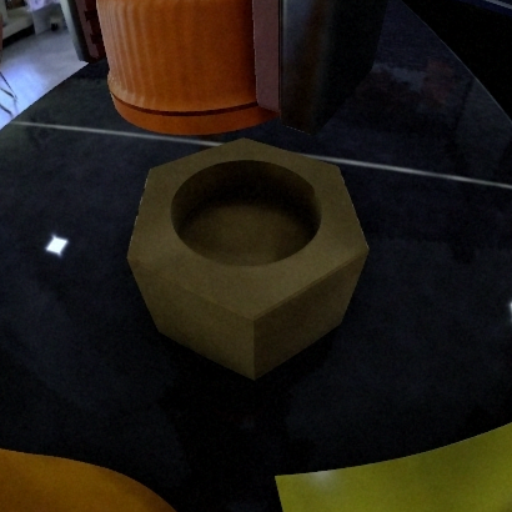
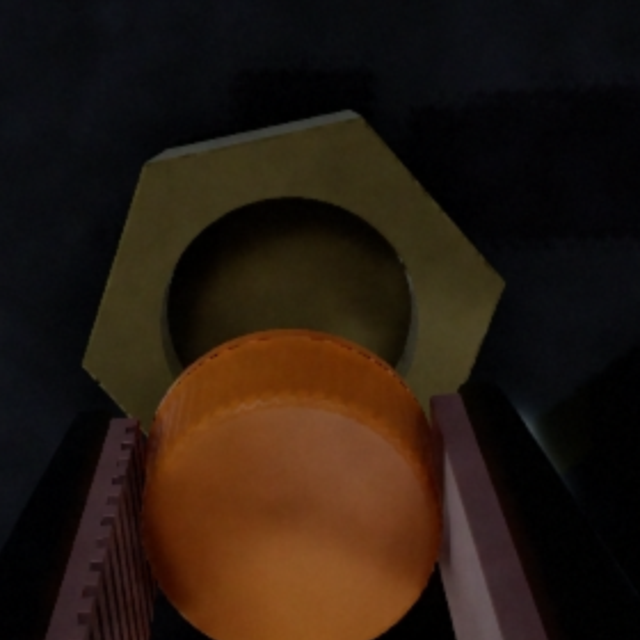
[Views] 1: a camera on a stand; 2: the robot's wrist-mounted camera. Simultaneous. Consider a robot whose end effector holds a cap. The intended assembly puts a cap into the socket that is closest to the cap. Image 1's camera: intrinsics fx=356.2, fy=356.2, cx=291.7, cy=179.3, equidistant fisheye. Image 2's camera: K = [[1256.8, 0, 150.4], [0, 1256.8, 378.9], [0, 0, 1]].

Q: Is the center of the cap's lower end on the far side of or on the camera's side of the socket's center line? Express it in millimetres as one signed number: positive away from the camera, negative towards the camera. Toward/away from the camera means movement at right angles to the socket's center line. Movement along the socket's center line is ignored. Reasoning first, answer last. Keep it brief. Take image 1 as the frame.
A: Leading end at (212, 74), socket at (246, 204)
Gap along the axis ≈ 34.5 mm
Pushed straight in, it lands at (220, 227)
Its miss has a component of 21.5 px towards the camera
Scale that way ≈ 3.16 px/mm
Offset = 21.5 / 3.16 = 6.8 mm
So: -6.8
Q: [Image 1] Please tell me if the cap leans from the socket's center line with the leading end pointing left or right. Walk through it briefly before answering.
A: Leading end at (212, 74)
10 mm back along its center line: (207, 14)
If it were straight, that would be at (212, 13)
The difference has a component of 4.6 px left
At about 6.82 px/mm, that's 4.6 / 6.82 = 0.7 mm
Its back end leans asin(0.7 / 10) = 4° that way, so its leading end points right
So: Right
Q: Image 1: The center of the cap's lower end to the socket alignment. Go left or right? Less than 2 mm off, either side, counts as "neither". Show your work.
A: Leading end at (212, 74), socket at (246, 204)
Gap along the axis ≈ 34.5 mm
Pushed straight in, it lands at (220, 227)
Its miss has a component of 26.9 px left
Scale that way ≈ 4.48 px/mm
Offset = 26.9 / 4.48 = 6.0 mm
So: Right
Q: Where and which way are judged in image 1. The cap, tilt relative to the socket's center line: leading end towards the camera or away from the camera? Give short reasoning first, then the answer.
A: If it were straight, the cap would be seen about 68° from end-on
It's seen about 63° from end-on
Its back end leans 68 - 63 = 5° towards the camera, so its leading end points away from the camera
So: Away
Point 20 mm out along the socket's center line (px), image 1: (246, 129)
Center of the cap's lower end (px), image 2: (288, 465)
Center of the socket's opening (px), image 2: (288, 326)
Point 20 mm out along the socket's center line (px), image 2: (288, 358)
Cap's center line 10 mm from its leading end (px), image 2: (289, 503)
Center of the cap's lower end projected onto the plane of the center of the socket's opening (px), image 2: (288, 390)
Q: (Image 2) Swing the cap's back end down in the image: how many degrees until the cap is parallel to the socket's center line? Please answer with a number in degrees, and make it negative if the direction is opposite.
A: -6
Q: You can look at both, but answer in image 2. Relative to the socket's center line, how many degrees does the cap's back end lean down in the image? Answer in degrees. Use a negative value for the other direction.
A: 6
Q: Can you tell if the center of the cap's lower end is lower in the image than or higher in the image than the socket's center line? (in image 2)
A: Lower
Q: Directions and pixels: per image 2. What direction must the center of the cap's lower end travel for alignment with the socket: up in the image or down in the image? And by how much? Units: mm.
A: 9.1 mm up
